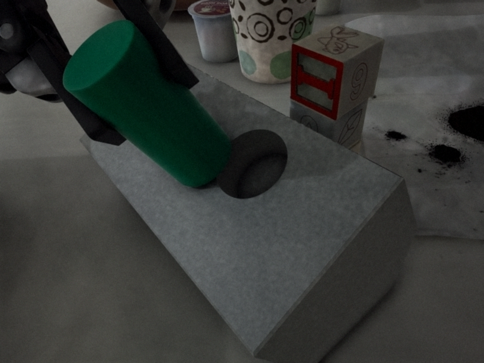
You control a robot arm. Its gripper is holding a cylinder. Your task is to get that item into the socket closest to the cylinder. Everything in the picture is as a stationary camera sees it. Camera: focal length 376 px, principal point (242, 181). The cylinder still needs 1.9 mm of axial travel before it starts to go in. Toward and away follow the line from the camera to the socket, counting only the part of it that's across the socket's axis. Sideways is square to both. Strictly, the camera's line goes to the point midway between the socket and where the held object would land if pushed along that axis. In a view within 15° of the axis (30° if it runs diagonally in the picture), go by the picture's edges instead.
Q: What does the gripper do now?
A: Move the cylinder 13 mm right and 19 mm towards the camera. Then slide it straight in.

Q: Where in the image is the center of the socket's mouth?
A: (250, 162)

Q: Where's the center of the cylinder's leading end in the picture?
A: (202, 157)

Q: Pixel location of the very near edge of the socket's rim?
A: (273, 185)

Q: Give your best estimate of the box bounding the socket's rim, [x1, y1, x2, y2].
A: [215, 129, 287, 198]

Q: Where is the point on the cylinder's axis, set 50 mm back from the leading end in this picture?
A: (119, 75)

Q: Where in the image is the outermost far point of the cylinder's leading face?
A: (187, 141)

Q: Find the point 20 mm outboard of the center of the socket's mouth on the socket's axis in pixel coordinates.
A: (225, 134)

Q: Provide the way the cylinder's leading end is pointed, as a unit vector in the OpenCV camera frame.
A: [0.46, 0.48, 0.75]

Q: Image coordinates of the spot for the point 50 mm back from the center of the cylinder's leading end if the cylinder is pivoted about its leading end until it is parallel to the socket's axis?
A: (118, 77)

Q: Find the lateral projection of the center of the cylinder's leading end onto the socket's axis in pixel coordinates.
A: (248, 160)

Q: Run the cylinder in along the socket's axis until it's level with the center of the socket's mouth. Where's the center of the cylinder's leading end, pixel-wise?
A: (204, 159)

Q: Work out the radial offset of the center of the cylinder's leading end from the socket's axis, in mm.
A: 23 mm
